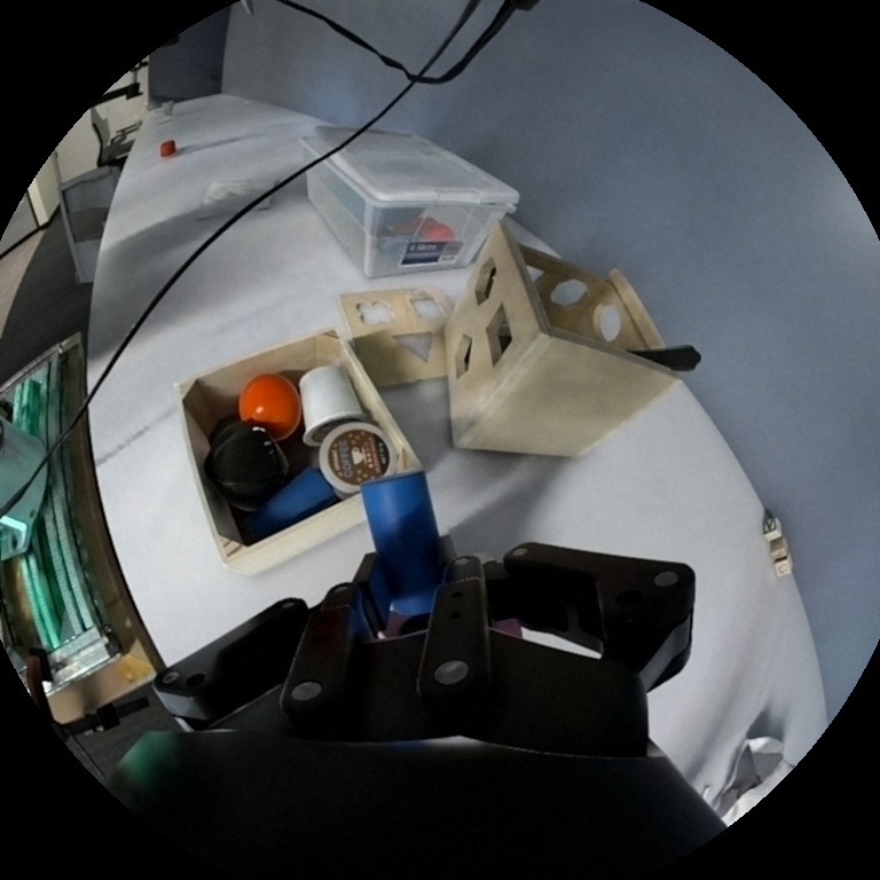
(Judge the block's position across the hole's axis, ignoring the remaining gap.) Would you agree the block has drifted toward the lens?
Yes
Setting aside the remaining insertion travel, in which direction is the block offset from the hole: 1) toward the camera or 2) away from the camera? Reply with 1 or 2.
1
